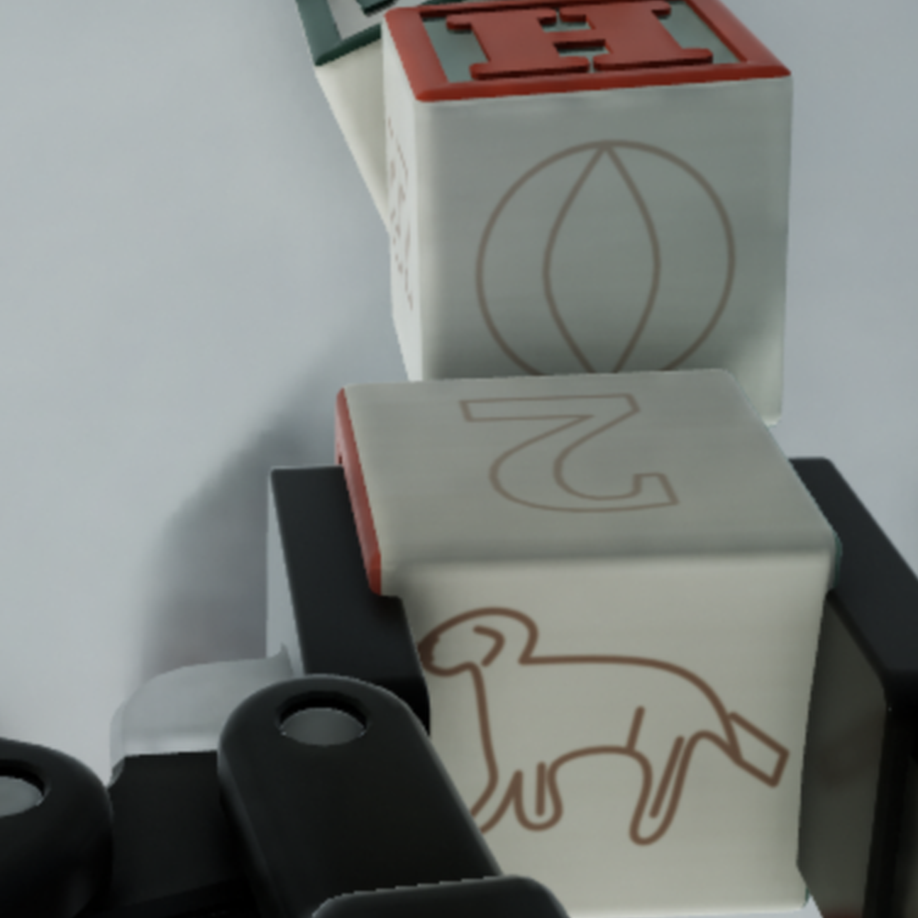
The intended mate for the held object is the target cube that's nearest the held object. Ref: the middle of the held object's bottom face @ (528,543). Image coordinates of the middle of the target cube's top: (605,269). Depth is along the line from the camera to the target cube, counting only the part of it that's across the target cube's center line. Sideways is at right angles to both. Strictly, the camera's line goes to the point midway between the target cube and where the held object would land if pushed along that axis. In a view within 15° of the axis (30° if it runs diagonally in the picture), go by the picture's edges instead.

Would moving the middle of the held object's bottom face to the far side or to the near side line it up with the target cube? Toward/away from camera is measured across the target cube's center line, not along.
Near side
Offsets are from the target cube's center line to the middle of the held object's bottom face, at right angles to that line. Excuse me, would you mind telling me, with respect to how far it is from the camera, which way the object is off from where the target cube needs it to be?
Too far from the camera
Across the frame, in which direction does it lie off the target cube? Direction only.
left
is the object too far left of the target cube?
yes
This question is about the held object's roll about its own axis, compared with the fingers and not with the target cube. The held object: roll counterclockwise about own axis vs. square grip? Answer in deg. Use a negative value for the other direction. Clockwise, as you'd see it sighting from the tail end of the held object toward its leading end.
1
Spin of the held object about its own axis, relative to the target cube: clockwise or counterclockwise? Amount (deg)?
Clockwise, 2°
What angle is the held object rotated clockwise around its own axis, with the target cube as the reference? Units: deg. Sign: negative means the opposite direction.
2
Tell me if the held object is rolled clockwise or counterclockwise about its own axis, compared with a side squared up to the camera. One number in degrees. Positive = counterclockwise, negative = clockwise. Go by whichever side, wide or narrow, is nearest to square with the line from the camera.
-20
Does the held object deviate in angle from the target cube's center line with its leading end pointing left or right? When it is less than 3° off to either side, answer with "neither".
neither
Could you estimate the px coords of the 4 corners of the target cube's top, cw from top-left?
(413,95), (799,67), (785,433), (424,458)
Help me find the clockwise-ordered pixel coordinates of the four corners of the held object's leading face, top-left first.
(333,378), (733,363), (711,698), (335,712)
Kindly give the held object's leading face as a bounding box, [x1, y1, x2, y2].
[333, 363, 733, 712]
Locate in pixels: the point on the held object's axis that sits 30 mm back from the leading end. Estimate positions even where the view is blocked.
(602,738)
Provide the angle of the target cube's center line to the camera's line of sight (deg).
22°
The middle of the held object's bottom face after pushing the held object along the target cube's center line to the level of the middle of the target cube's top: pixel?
(511,494)
